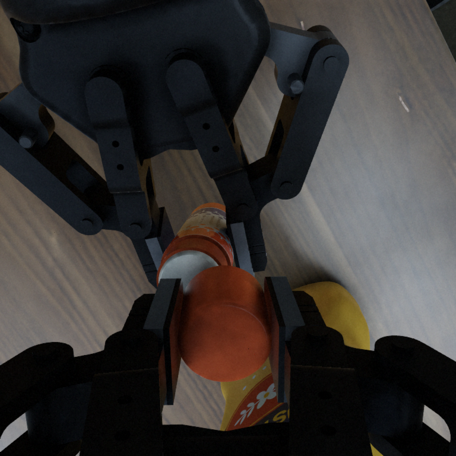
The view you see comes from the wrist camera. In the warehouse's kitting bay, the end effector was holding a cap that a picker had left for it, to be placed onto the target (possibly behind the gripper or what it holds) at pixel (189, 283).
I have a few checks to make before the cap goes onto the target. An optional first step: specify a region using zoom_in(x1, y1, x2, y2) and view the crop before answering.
zoom_in(90, 220, 320, 450)
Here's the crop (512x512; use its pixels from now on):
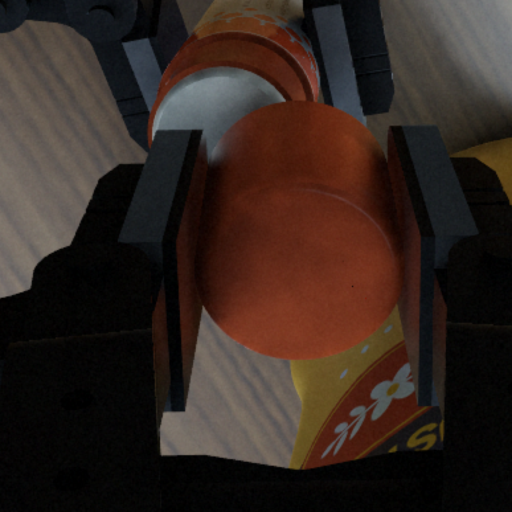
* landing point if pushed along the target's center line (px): (301, 165)
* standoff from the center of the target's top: 8.6 mm
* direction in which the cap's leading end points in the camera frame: [-0.02, -0.33, 0.94]
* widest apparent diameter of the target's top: 145 px
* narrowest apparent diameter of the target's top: 136 px
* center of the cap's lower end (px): (297, 184)
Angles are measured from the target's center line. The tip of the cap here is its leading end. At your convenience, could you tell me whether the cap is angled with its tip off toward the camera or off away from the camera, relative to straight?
Toward
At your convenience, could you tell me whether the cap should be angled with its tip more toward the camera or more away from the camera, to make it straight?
Away
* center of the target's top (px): (222, 140)
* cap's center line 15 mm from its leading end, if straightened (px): (290, 224)
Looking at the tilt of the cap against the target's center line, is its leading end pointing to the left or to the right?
left
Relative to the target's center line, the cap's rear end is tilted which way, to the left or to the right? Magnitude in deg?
right, 6°
